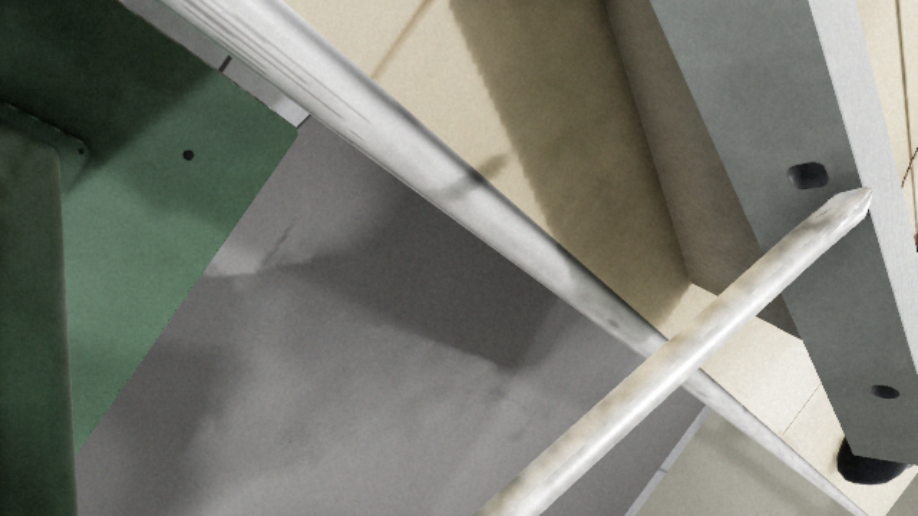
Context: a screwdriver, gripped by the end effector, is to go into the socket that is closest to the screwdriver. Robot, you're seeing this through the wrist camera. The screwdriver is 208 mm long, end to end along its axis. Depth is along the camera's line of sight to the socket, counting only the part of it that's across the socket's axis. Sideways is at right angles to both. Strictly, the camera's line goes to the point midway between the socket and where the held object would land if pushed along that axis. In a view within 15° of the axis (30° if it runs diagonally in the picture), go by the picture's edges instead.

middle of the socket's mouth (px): [808, 176]
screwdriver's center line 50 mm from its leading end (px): [656, 380]
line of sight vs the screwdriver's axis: 46 deg
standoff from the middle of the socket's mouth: 4.6 mm
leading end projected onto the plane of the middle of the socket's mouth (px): [871, 170]
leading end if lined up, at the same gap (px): [804, 194]
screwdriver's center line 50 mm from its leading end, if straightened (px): [832, 470]
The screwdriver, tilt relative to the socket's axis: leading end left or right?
right
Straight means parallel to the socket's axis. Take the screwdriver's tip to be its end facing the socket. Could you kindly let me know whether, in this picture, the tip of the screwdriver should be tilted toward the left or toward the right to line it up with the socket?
The tip should be tilted toward the left.
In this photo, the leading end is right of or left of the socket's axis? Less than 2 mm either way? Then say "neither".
right
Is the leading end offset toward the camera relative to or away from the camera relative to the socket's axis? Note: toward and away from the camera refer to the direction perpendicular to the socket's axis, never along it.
toward
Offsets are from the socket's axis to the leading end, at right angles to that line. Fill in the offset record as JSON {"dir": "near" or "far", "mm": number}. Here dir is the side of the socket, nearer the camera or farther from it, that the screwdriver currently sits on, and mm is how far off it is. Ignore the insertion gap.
{"dir": "near", "mm": 2.0}
